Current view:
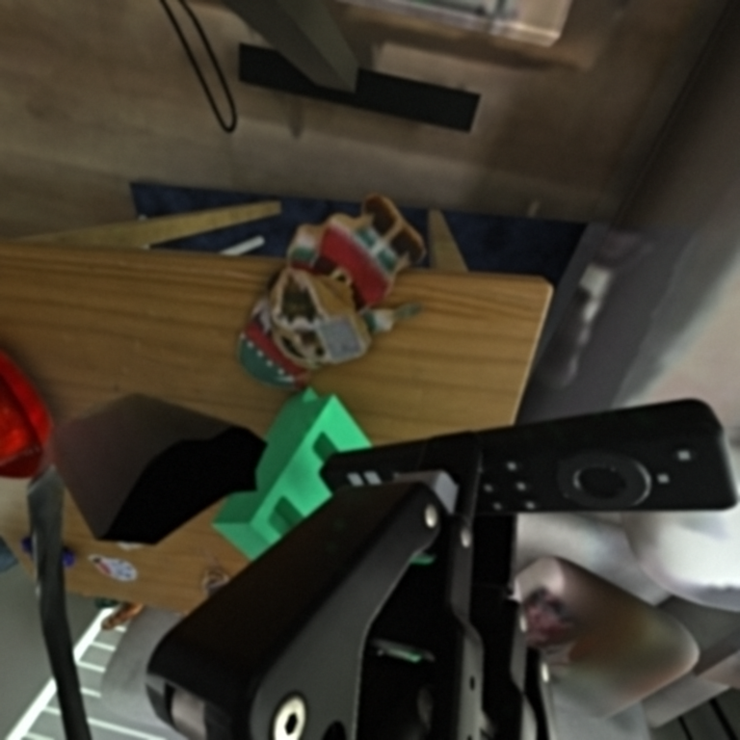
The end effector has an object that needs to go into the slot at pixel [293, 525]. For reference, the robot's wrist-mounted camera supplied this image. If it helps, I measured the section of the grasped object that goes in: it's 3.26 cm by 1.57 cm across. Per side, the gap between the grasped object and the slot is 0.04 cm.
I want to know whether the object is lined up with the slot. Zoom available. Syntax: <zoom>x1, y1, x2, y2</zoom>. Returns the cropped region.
<zoom>130, 240, 540, 650</zoom>
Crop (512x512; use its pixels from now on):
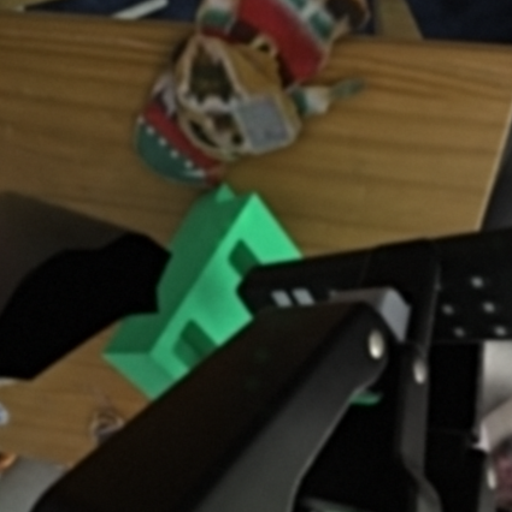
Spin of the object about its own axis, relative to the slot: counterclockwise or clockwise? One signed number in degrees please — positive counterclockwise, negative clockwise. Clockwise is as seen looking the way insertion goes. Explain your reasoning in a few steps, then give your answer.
Across its leading end, its midline runs from (239, 278) to (274, 329)
Matched to the slot, that would run from (237, 281) to (276, 326)
So it's rolled about 7° clockwise
So: -7
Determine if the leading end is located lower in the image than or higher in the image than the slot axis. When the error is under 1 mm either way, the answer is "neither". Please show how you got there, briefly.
Leading end at (257, 304), slot at (204, 356)
Gap along the axis ≈ 26.6 mm
Pushed straight in, it lands at (215, 308)
Its miss has a component of 47.5 px up in the image
Scale that way ≈ 2.4 px/mm
Offset = 47.5 / 2.4 = 19.8 mm
So: Higher
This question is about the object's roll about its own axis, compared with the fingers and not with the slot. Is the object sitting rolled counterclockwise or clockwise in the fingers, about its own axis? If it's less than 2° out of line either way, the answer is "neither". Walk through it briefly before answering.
Across its leading end, its midline runs from (239, 278) to (274, 329)
Square in the fingers, that would run from (238, 280) to (276, 327)
So it's rolled about 6° clockwise
So: Clockwise
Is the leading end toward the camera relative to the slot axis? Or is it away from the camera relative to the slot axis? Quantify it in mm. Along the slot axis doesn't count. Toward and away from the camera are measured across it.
5.8 mm away
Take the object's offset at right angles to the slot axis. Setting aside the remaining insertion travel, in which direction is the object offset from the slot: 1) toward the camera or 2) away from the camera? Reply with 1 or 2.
2
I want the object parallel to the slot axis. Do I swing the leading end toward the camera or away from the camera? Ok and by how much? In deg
1° toward
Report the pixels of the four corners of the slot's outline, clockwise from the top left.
(190, 316), (234, 362), (217, 397), (169, 350)
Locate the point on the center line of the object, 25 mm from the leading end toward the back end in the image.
(304, 300)
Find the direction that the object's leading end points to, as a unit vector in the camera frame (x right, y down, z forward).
[-0.78, 0.25, 0.57]
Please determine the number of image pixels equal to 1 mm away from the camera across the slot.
1.8
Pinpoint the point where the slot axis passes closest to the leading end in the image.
(248, 356)
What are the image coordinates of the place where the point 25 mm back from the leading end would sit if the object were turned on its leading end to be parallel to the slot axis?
(304, 300)
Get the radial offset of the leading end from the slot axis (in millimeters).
20.6
